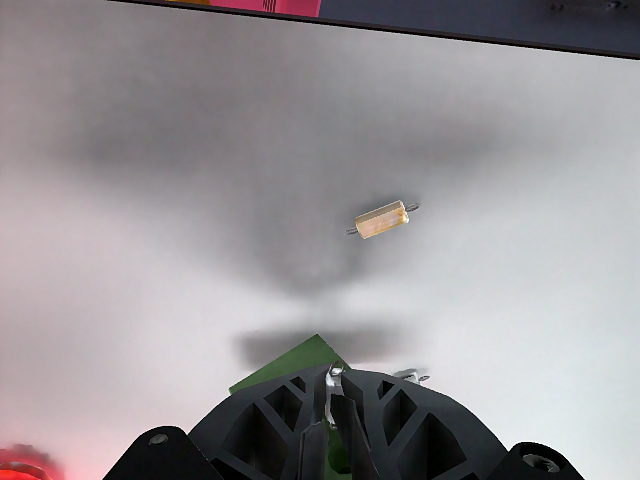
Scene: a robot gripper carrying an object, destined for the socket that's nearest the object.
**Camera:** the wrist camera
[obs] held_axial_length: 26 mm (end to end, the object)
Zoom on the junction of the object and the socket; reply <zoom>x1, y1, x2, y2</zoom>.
<zoom>230, 290, 420, 480</zoom>
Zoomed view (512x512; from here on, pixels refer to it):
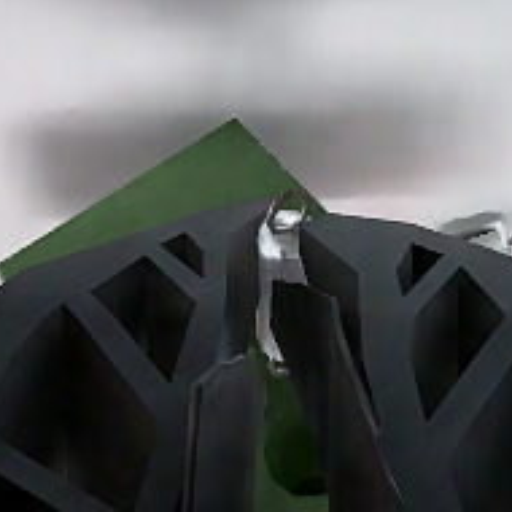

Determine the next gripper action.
Tilt the object's rear end 8° left and 11° to the near side, pivoting on its leading end. Shift the object 8 mm to the near side. Then slide it straight in.

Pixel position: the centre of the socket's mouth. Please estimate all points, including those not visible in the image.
(306, 451)

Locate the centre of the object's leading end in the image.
(289, 374)

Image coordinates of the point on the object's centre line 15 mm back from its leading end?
(289, 273)

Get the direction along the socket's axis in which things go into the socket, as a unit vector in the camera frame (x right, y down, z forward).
[0.13, 0.83, 0.54]

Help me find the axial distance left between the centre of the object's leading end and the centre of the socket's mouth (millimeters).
2

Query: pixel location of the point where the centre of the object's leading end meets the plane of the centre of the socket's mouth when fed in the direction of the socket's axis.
(291, 385)
